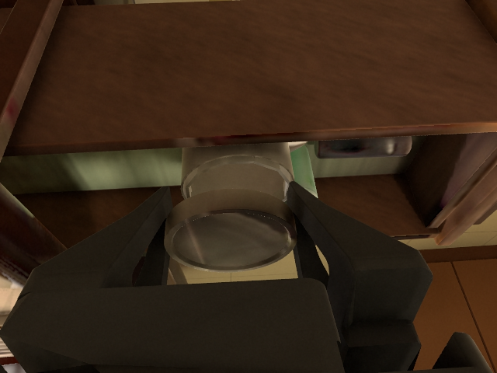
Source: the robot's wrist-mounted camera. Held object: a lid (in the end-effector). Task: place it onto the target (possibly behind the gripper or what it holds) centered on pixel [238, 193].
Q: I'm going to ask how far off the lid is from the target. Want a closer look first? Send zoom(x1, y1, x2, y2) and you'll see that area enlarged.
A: zoom(130, 90, 330, 290)
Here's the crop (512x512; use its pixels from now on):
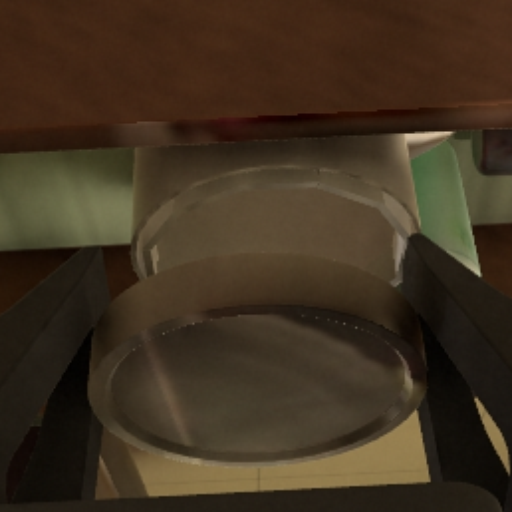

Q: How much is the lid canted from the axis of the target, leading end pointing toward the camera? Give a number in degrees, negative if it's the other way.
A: -3

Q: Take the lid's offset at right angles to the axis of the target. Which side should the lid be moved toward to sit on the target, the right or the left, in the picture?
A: right

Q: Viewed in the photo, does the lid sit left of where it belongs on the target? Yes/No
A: Yes

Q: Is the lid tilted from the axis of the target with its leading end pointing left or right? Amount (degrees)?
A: 0°
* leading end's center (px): [258, 348]
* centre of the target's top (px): [278, 264]
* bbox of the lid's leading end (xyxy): [92, 251, 420, 422]
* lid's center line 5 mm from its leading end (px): [259, 375]
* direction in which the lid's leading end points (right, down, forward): [-0.06, -0.80, 0.60]
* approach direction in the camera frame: [-0.07, -0.83, 0.56]
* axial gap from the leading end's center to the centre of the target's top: 16 mm
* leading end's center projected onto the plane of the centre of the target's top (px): [254, 265]
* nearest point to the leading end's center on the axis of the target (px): [283, 347]
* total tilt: 3°
